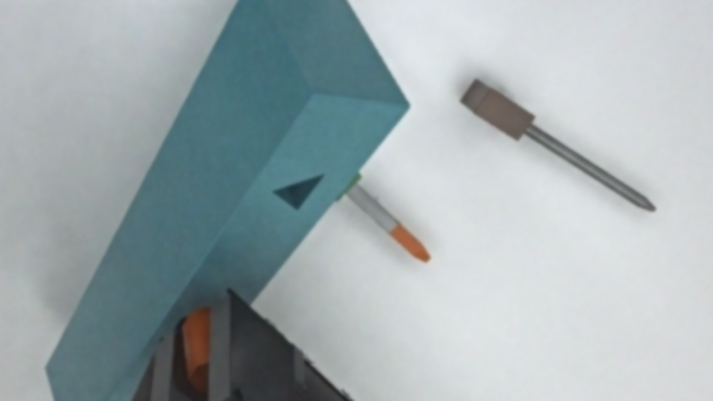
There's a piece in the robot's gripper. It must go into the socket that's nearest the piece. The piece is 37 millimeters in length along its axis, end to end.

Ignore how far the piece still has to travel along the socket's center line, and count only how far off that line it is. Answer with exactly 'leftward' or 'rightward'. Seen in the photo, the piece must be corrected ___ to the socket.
leftward

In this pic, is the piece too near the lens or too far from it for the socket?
Too near

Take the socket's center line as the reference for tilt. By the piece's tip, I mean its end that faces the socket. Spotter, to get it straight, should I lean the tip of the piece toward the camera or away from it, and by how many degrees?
Toward the camera, 19.1°

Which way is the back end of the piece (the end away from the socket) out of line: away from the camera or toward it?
Toward it

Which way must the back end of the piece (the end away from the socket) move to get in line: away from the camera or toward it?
Away from the camera

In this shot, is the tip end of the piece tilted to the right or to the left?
It's tilted to the right.

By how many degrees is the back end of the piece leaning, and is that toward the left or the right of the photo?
9.1°, toward the left.

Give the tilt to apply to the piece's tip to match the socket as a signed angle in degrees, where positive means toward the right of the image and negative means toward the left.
-9.1°
